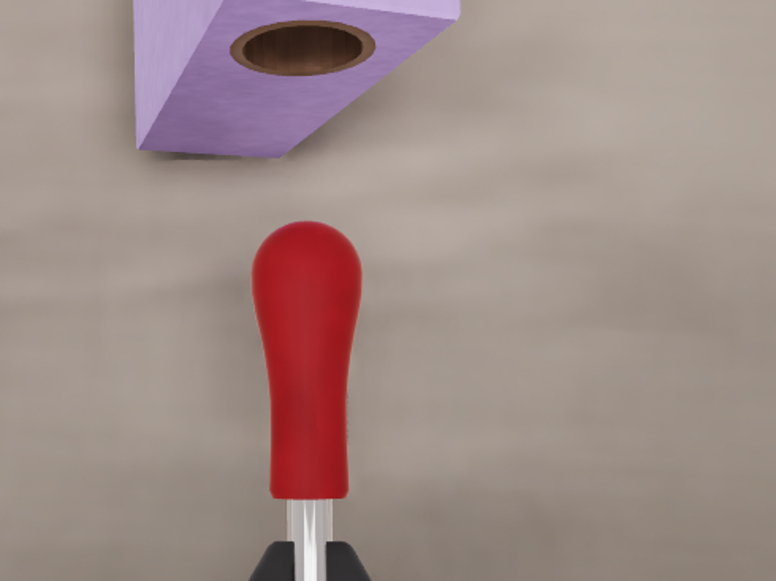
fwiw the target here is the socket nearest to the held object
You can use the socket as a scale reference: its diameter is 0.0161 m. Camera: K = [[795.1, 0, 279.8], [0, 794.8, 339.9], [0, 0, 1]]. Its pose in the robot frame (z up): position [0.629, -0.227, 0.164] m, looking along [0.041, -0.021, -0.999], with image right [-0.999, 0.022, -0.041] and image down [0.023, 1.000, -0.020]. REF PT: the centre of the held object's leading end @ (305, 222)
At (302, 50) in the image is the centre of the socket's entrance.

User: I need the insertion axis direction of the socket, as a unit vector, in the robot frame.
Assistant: [0.00, -1.00, 0.00]
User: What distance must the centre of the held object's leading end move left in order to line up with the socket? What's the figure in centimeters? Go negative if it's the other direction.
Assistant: -0.01
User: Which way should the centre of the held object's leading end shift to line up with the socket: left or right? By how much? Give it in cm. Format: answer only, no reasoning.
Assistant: Right, 0.01 cm
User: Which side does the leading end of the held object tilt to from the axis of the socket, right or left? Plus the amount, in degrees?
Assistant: 0°
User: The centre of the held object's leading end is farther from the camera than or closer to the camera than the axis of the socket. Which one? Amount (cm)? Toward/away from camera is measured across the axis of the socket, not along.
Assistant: Farther, 0.47 cm
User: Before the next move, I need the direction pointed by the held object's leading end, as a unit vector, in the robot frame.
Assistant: [-0.01, -0.99, -0.12]
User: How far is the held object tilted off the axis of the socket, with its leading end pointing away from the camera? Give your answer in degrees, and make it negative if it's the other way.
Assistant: 7
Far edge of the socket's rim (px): (303, 72)
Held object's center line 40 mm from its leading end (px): (309, 516)
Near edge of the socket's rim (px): (302, 25)
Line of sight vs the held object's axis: 74°
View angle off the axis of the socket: 69°
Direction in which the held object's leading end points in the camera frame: [-0.01, -0.99, 0.14]
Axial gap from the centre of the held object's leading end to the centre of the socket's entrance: 2.23 cm
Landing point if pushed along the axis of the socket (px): (302, 63)
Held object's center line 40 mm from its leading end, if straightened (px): (312, 511)
